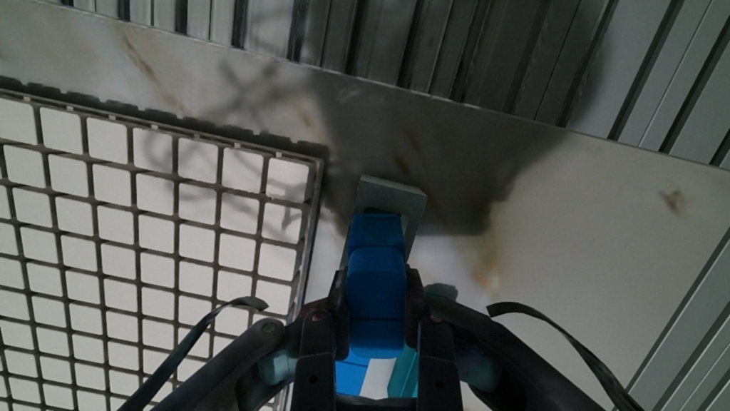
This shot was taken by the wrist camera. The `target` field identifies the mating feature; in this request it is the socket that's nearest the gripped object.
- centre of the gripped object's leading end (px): [376, 254]
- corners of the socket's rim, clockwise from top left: [365, 205], [410, 216], [386, 292], [345, 282]
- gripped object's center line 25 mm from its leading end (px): [376, 277]
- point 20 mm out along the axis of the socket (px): [377, 263]
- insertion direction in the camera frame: [0.03, -0.24, 0.97]
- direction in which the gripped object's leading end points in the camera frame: [0.04, -0.39, 0.92]
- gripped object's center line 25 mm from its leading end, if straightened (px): [377, 271]
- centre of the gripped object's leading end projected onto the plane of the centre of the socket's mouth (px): [376, 247]
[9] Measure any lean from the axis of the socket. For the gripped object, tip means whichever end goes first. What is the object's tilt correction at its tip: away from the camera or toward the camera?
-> The tip needs 9.1° away from the camera.
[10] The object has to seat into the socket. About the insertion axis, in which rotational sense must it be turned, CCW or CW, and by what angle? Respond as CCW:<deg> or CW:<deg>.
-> CW:14.7
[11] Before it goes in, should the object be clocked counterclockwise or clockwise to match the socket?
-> clockwise
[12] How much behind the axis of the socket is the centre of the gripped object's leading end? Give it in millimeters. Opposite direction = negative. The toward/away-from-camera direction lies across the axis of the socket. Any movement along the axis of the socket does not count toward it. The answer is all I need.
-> -2.6
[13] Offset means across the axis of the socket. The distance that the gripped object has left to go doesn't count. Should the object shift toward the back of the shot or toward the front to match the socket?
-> Toward the back
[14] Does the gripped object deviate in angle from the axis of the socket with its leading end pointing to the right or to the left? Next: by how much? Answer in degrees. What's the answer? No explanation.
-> 1.0° right
